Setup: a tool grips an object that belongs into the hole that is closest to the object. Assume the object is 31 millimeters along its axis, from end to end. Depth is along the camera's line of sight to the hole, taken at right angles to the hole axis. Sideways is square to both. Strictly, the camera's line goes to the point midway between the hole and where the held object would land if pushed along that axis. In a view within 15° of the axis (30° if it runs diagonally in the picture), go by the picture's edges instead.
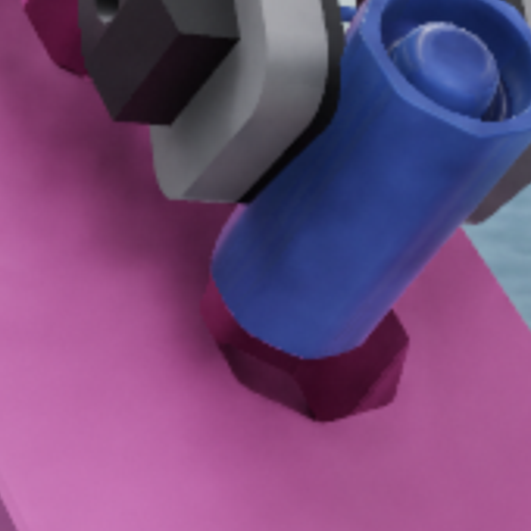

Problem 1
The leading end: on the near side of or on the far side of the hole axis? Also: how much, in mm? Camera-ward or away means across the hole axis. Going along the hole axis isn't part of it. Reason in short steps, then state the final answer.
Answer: Leading end at (292, 284), hole at (306, 325)
Gap along the axis ≈ 9.8 mm
Pushed straight in, it lands at (250, 346)
Its miss has a component of 49.6 px to the near side
Scale that way ≈ 8.24 px/mm
Offset = 49.6 / 8.24 = 6.0 mm
Answer: near side, 6.0 mm

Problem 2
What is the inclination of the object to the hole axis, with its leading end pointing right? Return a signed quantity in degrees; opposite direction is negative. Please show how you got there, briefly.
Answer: Leading end at (292, 284)
30 mm back along its center line: (454, 59)
If it were straight, that would be at (449, 56)
The difference has a component of 6.1 px right
At about 13.49 px/mm, that's 6.1 / 13.49 = 0.5 mm
Its tail end leans asin(0.5 / 30) = 1° that way, so its leading end points left
Answer: -1
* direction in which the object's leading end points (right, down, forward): [-0.33, 0.57, 0.75]
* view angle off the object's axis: 43°
